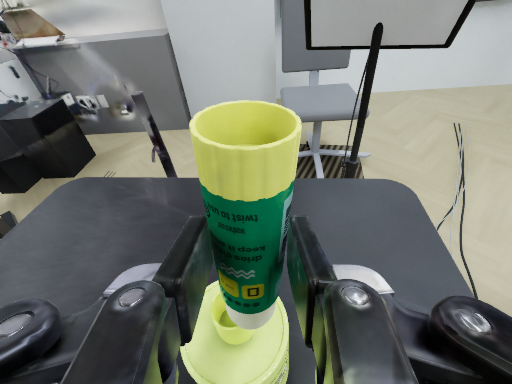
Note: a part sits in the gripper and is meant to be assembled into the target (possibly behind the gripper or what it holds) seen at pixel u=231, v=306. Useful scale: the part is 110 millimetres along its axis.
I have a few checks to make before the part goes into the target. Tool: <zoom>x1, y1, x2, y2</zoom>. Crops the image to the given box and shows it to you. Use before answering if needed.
<zoom>130, 94, 420, 384</zoom>
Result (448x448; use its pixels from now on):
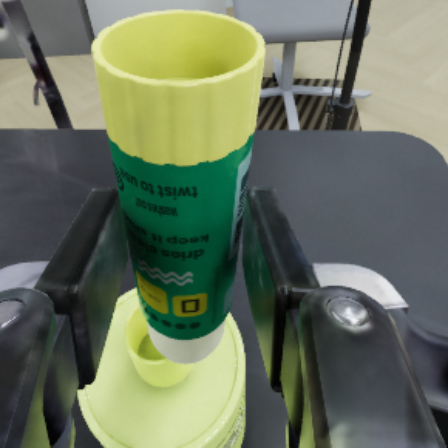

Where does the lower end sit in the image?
(186, 328)

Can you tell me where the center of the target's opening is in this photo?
(157, 327)

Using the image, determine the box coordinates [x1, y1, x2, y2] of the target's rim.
[126, 298, 188, 360]

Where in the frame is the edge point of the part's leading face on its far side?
(177, 297)

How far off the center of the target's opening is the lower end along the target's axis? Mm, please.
32.2 mm

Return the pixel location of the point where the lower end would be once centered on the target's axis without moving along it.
(145, 291)

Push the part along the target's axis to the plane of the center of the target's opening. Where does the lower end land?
(193, 362)

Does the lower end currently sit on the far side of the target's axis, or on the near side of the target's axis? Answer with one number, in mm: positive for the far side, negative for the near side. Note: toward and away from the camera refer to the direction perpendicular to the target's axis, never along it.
-19.1

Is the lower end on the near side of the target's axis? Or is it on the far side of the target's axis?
Near side

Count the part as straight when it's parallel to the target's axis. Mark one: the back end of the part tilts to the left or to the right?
right
